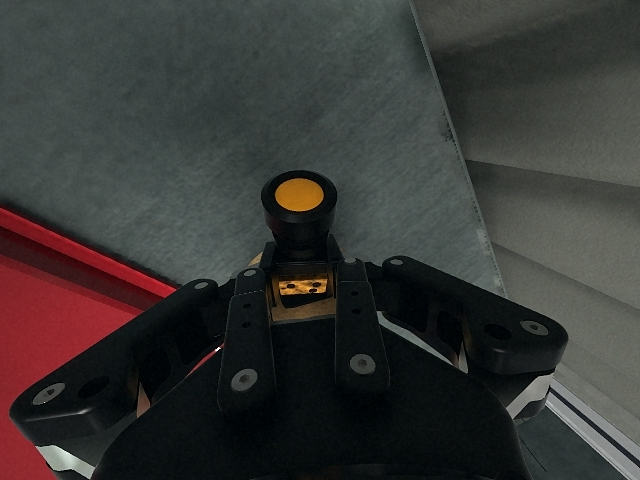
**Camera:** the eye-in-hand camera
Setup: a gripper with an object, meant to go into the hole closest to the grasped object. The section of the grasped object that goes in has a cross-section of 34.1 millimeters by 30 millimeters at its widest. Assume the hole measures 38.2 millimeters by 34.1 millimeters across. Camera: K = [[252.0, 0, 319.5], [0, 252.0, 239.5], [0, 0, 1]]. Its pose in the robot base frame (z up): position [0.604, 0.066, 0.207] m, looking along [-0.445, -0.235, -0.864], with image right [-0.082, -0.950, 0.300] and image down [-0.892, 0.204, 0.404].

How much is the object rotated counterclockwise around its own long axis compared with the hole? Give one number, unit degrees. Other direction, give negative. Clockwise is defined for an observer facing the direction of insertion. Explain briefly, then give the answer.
Across its leading end, its midline runs from (280, 272) to (323, 269)
Matched to the hole, that would run from (281, 276) to (322, 265)
So it's rolled about 13° clockwise
Answer: -13
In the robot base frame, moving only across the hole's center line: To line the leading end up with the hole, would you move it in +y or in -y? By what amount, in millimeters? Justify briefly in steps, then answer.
Move right ≈ 0.2 mm, along [-0.06, -0.98, 0.20]
Move away from the camera ≈ 5.2 mm, along [0.26, -0.21, -0.94]
y: 0.2 × -0.98 + 5.2 × -0.21 = -1.3 mm
Answer: -y, 1.3 mm
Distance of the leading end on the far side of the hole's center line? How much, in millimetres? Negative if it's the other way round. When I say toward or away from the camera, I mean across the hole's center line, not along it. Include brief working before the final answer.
Leading end at (302, 270), hole at (303, 279)
Gap along the axis ≈ 14.9 mm
Pushed straight in, it lands at (303, 285)
Its miss has a component of 5.8 px towards the camera
Scale that way ≈ 1.11 px/mm
Offset = 5.8 / 1.11 = 5.2 mm
Answer: -5.2
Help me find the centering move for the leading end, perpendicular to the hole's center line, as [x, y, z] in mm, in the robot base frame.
[1.3, -1.3, -4.9]
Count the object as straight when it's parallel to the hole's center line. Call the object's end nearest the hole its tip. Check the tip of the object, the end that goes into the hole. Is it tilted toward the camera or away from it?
Away from it
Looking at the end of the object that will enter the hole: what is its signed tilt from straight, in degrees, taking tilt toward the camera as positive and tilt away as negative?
-13°
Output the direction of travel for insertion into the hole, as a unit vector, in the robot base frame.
[-0.96, 0.00, -0.27]
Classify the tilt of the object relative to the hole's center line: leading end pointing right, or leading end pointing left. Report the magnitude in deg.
left, 1°
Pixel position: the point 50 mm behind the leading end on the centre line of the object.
(300, 222)
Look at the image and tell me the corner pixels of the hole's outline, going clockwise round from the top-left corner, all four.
(274, 266), (317, 256), (334, 294), (285, 307)
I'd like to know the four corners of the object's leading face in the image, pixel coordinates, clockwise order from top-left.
(281, 251), (321, 249), (325, 292), (280, 295)
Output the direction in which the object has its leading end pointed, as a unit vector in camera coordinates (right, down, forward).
[-0.04, 0.59, 0.81]
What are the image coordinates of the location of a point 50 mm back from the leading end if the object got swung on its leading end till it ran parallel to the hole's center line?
(297, 207)
